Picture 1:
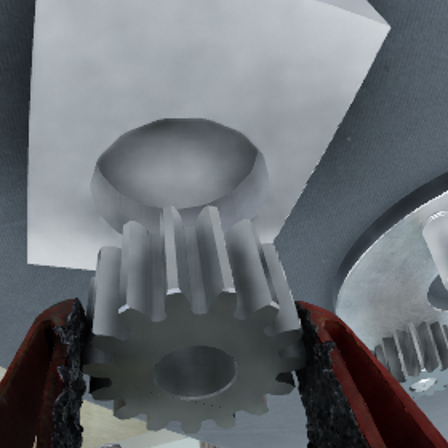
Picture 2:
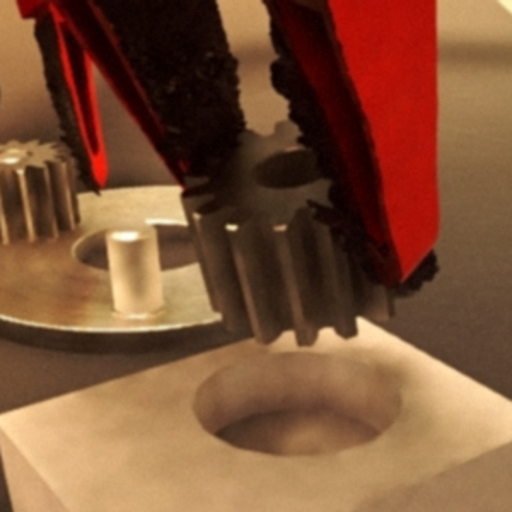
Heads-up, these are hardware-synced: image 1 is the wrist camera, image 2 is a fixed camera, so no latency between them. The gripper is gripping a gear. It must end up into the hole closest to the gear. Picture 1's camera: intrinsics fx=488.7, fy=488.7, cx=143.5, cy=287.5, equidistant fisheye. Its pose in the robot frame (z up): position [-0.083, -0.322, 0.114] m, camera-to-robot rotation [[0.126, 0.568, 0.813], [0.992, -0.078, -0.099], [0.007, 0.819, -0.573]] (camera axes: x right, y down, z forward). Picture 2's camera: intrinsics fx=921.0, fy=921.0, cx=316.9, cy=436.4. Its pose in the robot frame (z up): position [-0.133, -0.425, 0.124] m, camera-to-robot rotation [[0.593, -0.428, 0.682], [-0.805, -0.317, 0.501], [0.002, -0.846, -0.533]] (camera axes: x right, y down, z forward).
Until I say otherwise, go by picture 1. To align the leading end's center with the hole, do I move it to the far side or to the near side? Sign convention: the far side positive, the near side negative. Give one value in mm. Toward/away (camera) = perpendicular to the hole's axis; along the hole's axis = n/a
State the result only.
-6
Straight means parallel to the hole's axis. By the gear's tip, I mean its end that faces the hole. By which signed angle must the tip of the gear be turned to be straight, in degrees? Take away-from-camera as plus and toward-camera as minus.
-14°
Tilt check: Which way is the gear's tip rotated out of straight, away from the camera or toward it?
The tip is rotated 14° away from the camera.
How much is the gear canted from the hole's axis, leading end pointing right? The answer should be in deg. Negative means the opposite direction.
-1
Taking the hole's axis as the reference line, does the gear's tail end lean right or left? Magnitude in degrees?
Right, 1 degree
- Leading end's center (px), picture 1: (186, 285)
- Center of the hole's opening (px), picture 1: (180, 190)
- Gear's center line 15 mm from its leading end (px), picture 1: (191, 335)
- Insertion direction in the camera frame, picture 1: [-0.01, -0.82, 0.57]
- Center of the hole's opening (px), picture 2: (297, 398)
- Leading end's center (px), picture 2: (315, 283)
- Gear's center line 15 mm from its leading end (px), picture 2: (303, 216)
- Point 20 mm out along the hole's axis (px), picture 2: (296, 310)
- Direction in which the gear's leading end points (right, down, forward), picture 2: [0.16, 0.73, 0.67]
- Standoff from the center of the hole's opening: 24 mm
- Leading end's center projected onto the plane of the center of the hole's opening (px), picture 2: (315, 388)
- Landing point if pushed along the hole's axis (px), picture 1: (181, 208)
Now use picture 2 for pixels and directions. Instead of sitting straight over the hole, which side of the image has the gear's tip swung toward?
Right
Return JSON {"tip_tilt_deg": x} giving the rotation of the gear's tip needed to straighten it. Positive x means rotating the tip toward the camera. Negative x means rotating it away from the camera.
{"tip_tilt_deg": 10}
